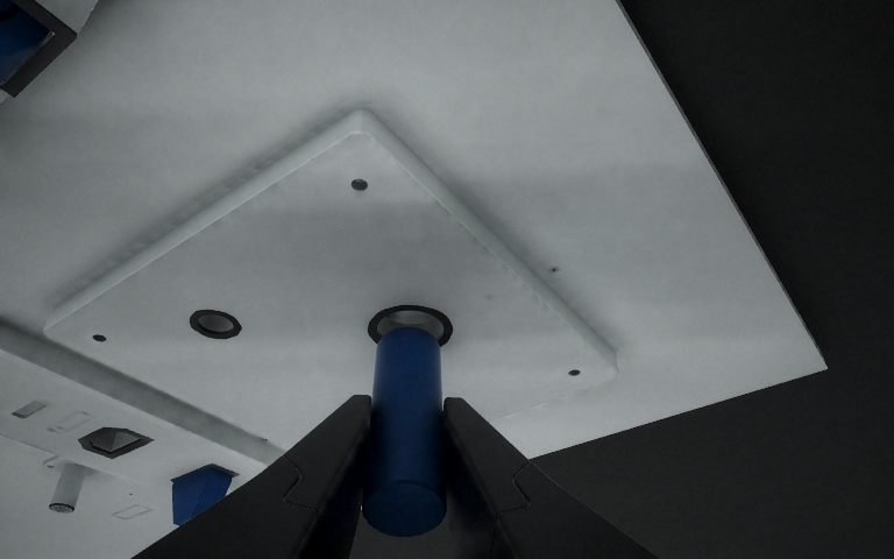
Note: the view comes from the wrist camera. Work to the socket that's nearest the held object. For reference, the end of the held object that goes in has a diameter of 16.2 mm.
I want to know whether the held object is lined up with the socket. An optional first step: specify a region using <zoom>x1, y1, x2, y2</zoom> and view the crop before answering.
<zoom>220, 209, 570, 559</zoom>
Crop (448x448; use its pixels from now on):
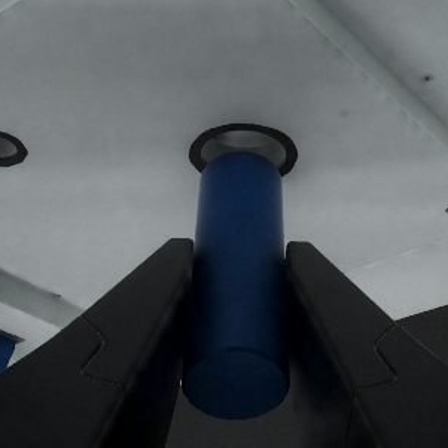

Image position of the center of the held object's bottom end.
(241, 182)

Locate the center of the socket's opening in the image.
(243, 155)

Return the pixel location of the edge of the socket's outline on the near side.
(244, 130)

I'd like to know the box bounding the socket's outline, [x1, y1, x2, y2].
[200, 130, 286, 178]

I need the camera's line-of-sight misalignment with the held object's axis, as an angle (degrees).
38

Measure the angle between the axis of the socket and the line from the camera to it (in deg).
56

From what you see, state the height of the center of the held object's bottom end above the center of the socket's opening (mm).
6.4

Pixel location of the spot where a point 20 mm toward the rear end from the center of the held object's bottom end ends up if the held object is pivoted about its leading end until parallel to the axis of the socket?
(238, 275)

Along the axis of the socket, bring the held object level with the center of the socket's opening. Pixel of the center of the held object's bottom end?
(241, 155)

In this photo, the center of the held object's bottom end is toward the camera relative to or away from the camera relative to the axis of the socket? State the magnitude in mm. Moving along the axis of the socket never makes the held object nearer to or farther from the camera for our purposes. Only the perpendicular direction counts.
0.2 mm away

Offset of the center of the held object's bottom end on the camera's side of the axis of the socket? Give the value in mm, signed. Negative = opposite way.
-0.2

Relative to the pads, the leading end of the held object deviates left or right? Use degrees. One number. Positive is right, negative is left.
0

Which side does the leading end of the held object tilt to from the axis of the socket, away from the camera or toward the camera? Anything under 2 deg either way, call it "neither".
Away
